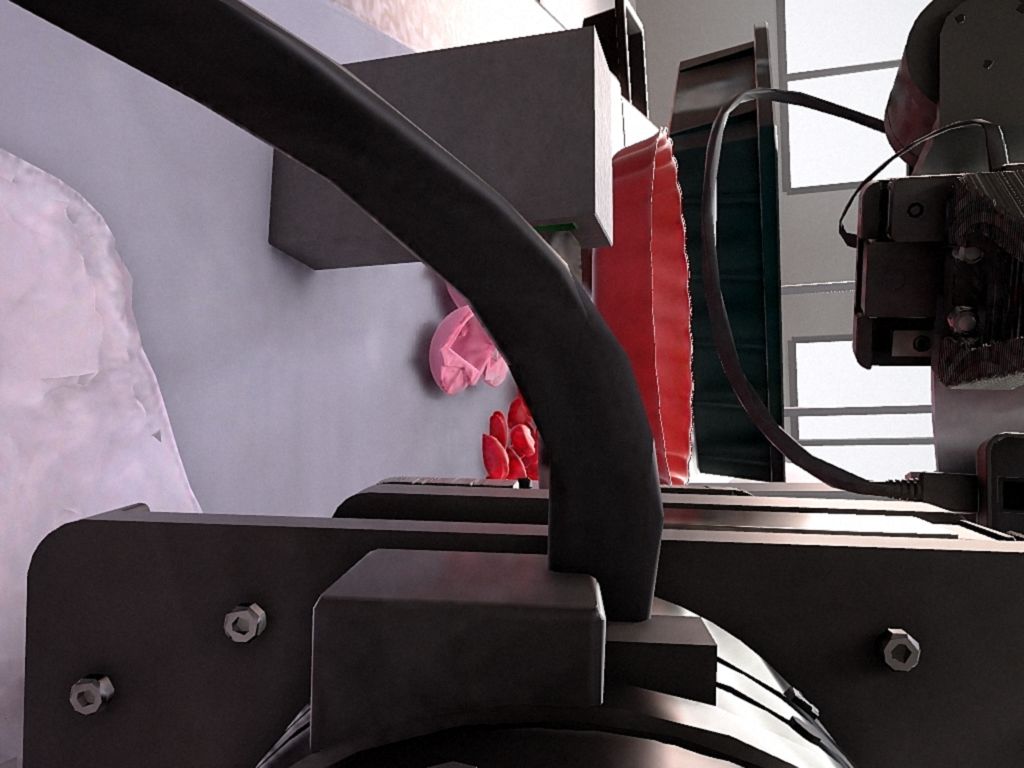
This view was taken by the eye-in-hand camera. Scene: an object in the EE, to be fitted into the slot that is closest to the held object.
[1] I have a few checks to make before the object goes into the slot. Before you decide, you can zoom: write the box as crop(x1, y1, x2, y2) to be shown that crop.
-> crop(440, 150, 590, 300)
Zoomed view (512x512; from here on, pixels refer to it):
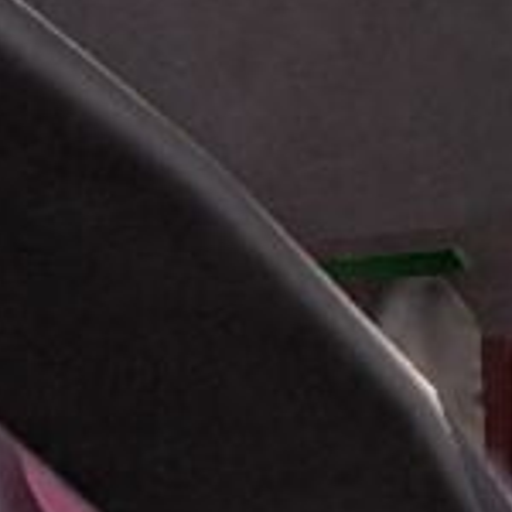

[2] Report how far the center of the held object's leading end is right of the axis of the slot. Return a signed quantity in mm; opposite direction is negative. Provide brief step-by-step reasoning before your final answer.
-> Leading end at (410, 278), slot at (374, 266)
Gap along the axis ≈ 0.3 mm
Pushed straight in, it lands at (410, 274)
Its miss has a component of 35.7 px right
Scale that way ≈ 16.24 px/mm
Offset = 35.7 / 16.24 = 2.2 mm
=> 2.2

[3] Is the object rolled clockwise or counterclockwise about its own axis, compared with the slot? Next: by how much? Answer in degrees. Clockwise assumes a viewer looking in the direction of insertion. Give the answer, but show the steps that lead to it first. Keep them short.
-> Across its leading end, its midline runs from (360, 279) to (460, 278)
Matched to the slot, that would run from (361, 281) to (459, 275)
So it's rolled about 13° clockwise
=> 13° clockwise

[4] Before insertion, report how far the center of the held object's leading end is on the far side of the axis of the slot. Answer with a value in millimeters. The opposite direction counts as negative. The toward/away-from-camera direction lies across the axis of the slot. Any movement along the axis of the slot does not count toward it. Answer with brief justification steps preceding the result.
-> Leading end at (410, 278), slot at (374, 266)
Gap along the axis ≈ 0.3 mm
Pushed straight in, it lands at (410, 274)
Its miss has a component of 8.2 px farther from the camera
Scale that way ≈ 5.53 px/mm
Offset = 8.2 / 5.53 = 1.5 mm
=> 1.5

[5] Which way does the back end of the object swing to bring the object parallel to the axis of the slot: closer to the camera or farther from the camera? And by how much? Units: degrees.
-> 8° closer

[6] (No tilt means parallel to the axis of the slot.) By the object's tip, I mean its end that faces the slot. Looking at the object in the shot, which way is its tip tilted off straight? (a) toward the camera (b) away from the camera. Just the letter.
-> a

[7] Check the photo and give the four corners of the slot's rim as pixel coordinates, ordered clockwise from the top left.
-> (284, 264), (453, 249), (464, 268), (299, 282)

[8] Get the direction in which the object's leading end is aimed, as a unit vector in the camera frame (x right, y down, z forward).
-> [-0.01, -1.00, 0.02]

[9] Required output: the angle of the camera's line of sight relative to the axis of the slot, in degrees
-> 70
